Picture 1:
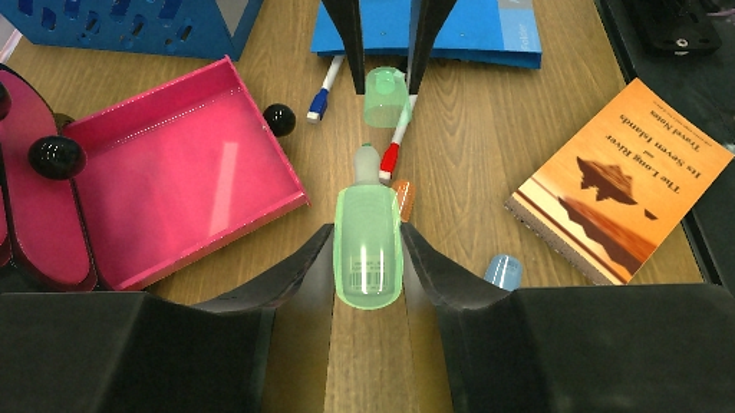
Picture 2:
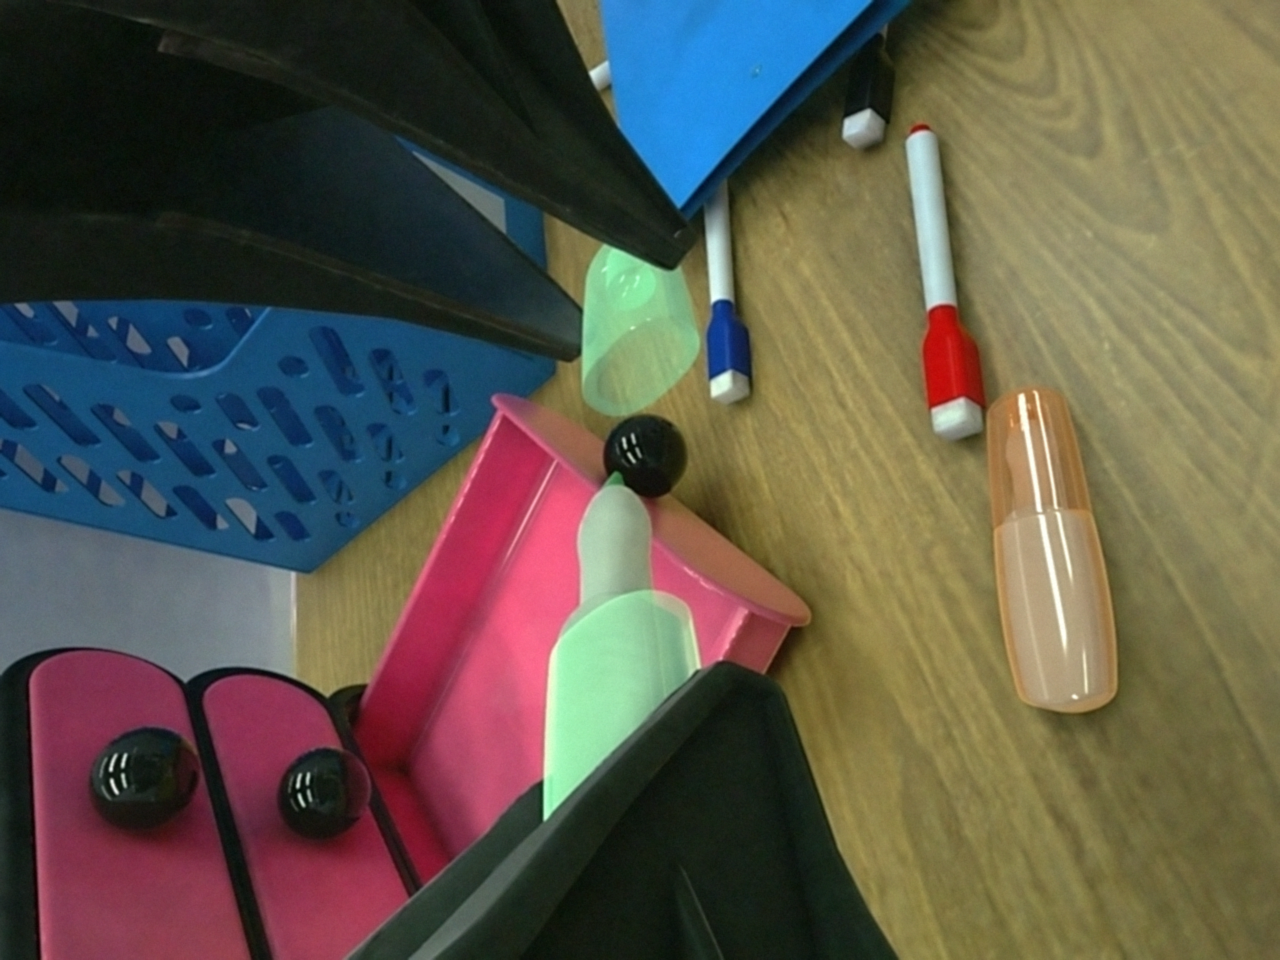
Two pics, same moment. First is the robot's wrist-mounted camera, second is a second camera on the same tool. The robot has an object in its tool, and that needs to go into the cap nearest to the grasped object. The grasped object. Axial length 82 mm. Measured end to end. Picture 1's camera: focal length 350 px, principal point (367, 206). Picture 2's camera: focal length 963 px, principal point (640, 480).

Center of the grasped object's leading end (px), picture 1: (366, 143)
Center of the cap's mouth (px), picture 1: (387, 116)
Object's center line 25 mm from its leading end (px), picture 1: (367, 181)
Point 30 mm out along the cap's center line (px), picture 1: (391, 159)
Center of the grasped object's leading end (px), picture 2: (611, 478)
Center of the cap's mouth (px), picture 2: (640, 368)
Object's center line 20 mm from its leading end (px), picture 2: (615, 567)
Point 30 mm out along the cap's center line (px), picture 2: (654, 489)
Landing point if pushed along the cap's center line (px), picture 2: (606, 410)
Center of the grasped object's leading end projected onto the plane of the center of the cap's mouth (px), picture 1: (366, 119)

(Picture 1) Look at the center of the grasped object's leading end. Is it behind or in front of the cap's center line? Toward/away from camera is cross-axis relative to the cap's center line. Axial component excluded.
Behind

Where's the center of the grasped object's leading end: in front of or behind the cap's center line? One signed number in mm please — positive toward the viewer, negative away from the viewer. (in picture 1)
-0.9

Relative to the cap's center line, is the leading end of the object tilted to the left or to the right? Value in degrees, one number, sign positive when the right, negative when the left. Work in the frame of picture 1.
0

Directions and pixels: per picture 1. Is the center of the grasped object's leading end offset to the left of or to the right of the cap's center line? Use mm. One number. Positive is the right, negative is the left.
-11.4

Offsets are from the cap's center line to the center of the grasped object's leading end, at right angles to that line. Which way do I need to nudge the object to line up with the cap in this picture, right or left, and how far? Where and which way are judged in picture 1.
Right, 11.4 mm

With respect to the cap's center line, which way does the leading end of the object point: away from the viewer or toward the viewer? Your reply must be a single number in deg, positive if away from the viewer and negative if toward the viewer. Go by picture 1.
1

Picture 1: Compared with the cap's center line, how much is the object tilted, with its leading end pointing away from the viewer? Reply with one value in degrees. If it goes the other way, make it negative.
1

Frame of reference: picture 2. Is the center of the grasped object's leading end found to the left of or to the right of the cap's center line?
Left

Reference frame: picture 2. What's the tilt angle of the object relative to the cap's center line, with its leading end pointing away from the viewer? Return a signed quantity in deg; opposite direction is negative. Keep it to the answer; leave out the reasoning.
1
